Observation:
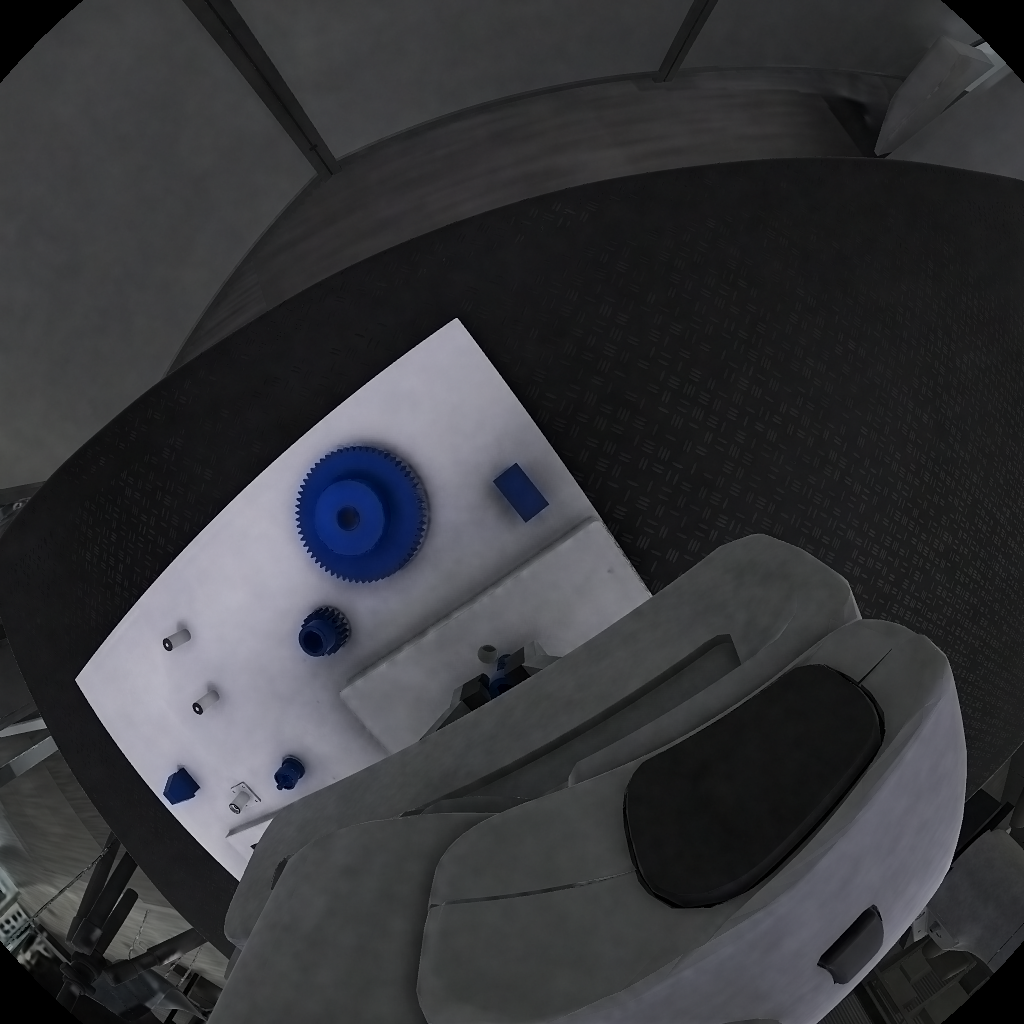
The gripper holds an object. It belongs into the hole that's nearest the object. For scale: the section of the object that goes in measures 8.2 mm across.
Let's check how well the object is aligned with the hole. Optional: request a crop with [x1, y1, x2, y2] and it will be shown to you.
[450, 620, 550, 720]
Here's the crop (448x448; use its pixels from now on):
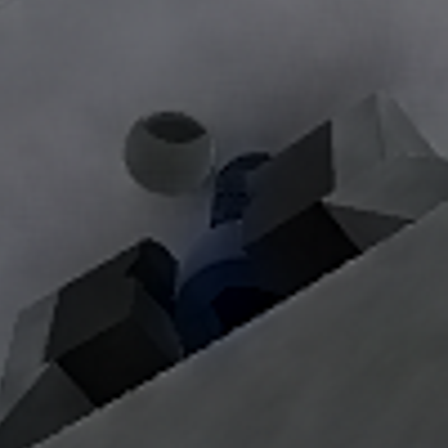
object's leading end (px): [255, 188]
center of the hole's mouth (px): [168, 154]
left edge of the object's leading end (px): [214, 183]
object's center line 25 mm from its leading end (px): [246, 305]
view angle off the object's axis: 25°
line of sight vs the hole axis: 23°
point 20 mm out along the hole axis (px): [155, 238]
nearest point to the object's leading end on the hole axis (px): [167, 163]
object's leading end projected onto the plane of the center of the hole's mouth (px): [256, 178]

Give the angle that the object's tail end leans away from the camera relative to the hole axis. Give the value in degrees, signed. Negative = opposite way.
+1

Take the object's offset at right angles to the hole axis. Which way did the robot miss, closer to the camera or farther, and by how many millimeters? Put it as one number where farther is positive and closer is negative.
+1.6 mm

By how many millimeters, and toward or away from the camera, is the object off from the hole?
1.6 mm away from the camera.
